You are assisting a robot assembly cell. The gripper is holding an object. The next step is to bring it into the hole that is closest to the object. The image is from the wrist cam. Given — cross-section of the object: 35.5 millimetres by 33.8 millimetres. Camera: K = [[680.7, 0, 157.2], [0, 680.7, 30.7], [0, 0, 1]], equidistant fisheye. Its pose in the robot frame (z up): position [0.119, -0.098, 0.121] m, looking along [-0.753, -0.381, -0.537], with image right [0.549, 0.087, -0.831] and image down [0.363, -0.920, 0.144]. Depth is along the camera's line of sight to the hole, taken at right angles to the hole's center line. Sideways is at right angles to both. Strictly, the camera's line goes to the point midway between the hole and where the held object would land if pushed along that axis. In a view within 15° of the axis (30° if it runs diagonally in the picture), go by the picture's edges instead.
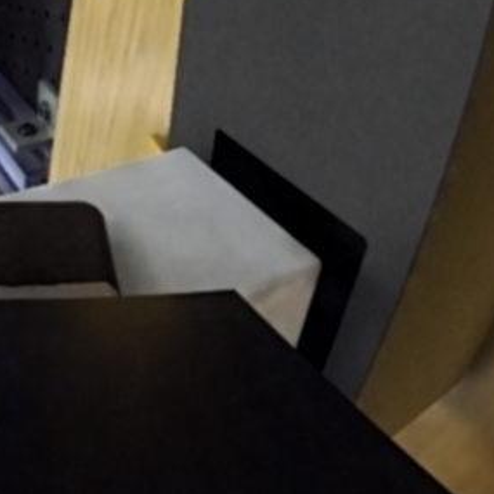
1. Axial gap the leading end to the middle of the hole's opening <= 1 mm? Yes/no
no
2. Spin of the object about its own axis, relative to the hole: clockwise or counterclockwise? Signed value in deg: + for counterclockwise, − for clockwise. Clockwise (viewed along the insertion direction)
0
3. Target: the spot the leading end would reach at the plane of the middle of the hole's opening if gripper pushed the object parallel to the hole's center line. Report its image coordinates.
(252, 265)
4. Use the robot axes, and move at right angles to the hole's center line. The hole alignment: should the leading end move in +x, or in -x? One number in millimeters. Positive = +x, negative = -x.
3.0
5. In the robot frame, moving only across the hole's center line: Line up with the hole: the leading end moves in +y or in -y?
+y
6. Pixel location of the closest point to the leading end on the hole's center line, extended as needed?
(246, 269)
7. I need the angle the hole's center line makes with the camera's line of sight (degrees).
54
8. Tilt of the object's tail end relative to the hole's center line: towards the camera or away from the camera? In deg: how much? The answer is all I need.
0°
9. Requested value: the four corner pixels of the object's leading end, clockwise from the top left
(184, 143), (325, 260), (279, 400), (166, 282)
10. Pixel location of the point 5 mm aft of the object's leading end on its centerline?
(209, 284)
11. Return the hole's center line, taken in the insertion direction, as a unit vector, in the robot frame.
[0.00, 0.00, -1.00]
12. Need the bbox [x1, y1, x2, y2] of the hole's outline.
[193, 125, 369, 390]
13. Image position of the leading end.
(232, 274)
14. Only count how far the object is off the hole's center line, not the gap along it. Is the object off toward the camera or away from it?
away
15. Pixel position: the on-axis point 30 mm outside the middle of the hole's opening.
(114, 323)
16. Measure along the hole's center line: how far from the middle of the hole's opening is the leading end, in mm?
4.6 mm
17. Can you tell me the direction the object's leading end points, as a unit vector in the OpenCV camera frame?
[0.84, -0.14, 0.53]
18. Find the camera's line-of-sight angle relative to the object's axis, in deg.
58
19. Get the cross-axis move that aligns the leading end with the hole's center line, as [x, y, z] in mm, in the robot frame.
[3.0, 3.6, 0.0]
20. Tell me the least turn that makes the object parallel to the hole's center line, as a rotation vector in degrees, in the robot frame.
[0, 0, 0]
